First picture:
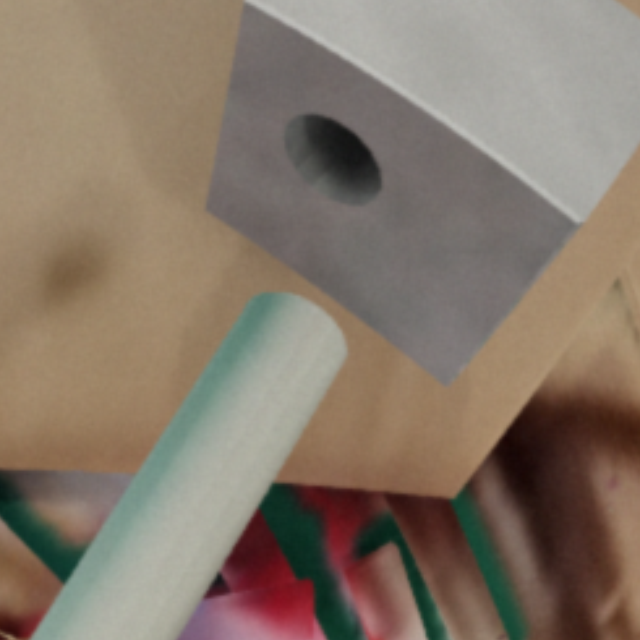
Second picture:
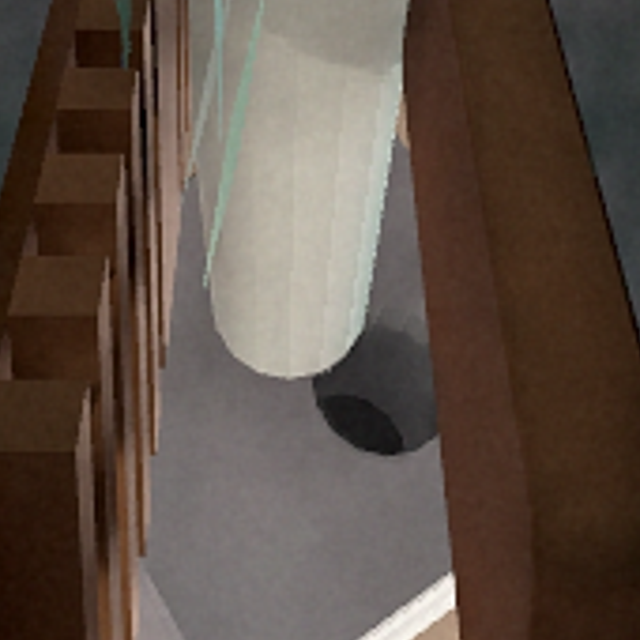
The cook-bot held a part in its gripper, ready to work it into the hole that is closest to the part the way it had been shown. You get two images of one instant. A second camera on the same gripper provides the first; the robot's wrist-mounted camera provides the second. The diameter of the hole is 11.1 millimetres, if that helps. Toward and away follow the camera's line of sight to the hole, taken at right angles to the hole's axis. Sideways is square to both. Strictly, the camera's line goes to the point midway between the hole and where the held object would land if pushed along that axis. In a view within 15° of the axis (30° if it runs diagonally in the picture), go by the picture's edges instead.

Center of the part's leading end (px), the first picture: [301, 323]
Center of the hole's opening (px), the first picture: [331, 160]
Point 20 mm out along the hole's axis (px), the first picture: [213, 283]
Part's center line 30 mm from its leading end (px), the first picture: [142, 579]
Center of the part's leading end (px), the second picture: [289, 302]
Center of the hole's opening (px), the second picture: [384, 378]
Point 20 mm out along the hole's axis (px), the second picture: [434, 281]
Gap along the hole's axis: 15 mm
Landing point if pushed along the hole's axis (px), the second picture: [265, 373]
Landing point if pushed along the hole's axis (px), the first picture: [381, 232]
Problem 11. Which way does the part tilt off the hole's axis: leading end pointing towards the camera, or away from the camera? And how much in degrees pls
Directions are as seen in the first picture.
Away, 1.6°
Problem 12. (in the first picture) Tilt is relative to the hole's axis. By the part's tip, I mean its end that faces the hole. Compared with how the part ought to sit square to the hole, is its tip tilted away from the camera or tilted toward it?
Away from the camera
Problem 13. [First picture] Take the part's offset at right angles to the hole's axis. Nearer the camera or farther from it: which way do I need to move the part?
Nearer the camera.
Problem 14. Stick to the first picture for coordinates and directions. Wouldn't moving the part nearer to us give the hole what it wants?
Yes
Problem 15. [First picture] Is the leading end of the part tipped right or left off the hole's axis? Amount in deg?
Left, 7.7°
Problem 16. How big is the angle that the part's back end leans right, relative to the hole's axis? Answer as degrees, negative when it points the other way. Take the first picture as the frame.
7.7
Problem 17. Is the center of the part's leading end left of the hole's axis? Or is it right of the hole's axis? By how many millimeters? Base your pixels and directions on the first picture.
Right, 8 mm
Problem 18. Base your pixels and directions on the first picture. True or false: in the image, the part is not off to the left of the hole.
True
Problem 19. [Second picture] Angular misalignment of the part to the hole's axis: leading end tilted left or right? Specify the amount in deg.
Right, 4.2°
